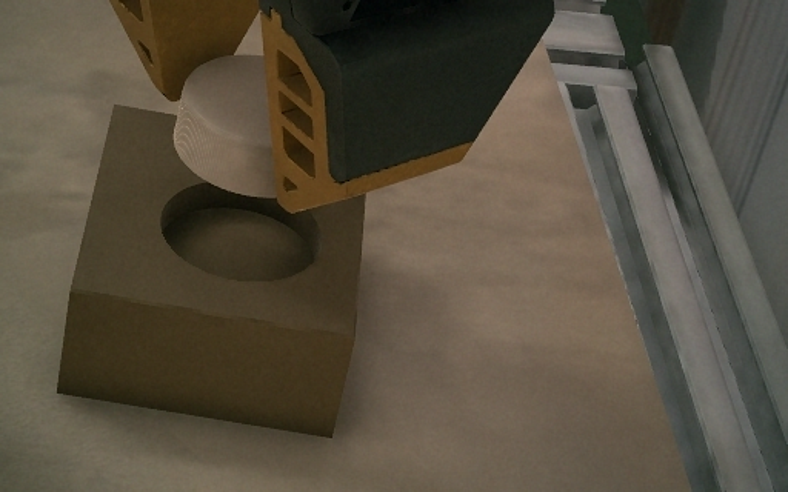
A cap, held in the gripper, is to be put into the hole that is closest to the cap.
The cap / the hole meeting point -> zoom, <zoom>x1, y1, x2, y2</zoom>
<zoom>70, 10, 400, 340</zoom>
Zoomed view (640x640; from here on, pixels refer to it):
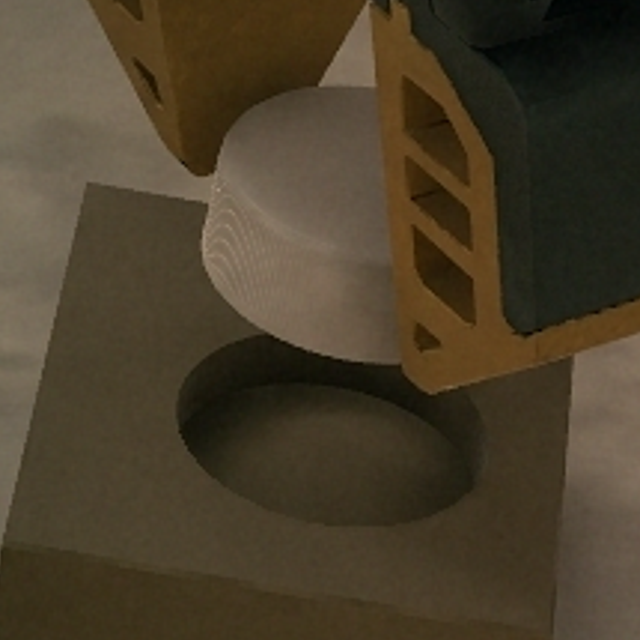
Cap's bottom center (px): [356, 266]
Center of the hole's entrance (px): [333, 426]
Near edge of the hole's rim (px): [315, 523]
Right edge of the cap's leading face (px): [510, 297]
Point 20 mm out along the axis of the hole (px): [359, 288]
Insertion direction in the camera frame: [-0.19, 0.78, 0.60]
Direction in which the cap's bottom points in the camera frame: [-0.20, 0.77, 0.61]
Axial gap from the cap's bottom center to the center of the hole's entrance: 20 mm
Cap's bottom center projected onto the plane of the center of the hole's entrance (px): [332, 401]
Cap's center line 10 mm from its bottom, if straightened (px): [369, 195]

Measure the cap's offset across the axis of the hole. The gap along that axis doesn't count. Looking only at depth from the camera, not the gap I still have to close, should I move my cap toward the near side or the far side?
Toward the near side.
